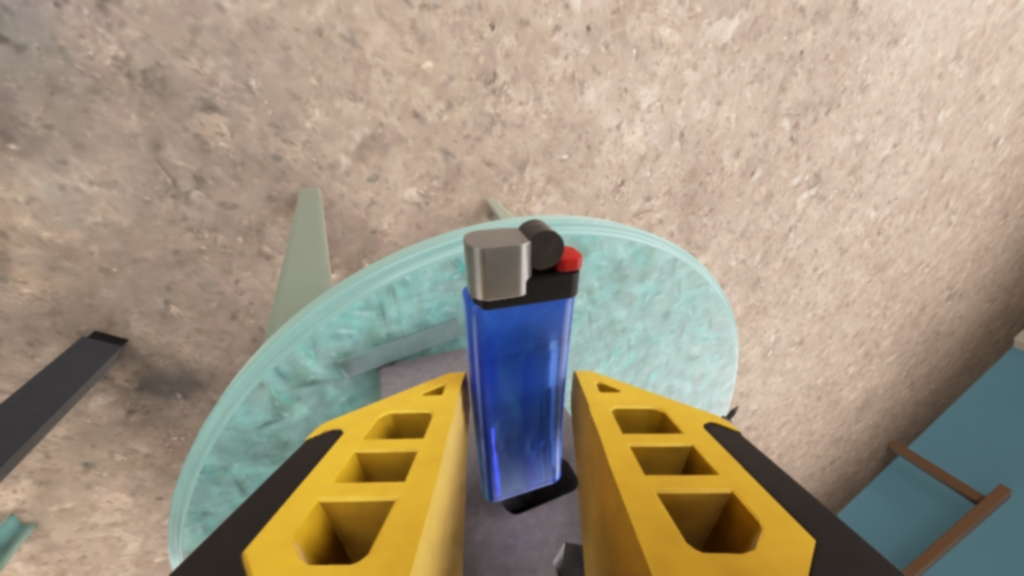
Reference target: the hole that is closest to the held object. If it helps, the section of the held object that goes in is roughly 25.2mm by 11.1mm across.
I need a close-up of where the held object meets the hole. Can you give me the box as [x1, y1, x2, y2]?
[260, 26, 810, 576]
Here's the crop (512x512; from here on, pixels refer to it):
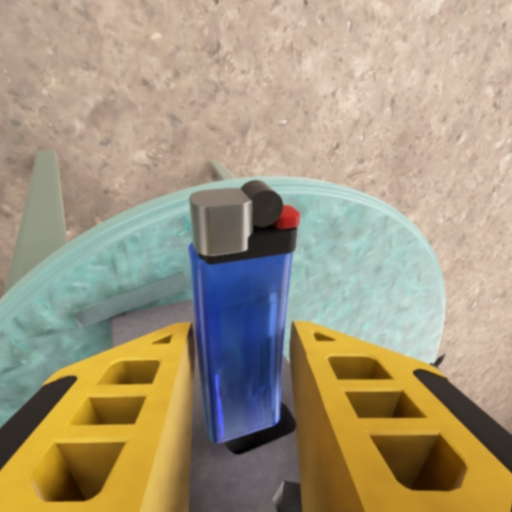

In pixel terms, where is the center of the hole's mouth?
[259, 427]

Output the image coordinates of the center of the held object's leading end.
[242, 420]

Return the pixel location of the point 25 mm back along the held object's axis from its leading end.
[243, 368]

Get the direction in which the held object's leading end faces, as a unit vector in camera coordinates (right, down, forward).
[0.00, 0.88, 0.47]

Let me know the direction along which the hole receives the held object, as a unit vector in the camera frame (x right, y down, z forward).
[-0.01, 0.89, 0.45]

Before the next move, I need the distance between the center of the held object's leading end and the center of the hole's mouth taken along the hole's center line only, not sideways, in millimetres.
12.6

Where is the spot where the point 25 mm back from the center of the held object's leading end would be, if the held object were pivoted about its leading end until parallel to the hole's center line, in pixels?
[243, 366]

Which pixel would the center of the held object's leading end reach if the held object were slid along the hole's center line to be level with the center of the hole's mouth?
[241, 443]

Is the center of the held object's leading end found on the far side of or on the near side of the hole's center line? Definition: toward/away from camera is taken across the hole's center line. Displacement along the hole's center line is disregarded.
Near side

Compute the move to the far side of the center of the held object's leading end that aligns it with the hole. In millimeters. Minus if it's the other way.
6.8

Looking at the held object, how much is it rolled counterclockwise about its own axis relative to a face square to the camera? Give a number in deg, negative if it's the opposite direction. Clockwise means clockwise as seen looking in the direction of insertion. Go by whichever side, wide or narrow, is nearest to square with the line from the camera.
17

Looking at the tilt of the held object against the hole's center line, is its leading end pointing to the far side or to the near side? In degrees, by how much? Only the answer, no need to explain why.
2° to the far side

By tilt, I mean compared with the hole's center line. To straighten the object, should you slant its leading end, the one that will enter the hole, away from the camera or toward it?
toward

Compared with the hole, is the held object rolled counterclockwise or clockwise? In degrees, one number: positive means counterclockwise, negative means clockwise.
-5

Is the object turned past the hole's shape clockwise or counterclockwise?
clockwise

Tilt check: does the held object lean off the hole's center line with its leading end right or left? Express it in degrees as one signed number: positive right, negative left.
0

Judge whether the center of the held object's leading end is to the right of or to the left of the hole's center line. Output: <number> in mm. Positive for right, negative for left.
-5.9

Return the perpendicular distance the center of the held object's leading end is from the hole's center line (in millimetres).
9.0
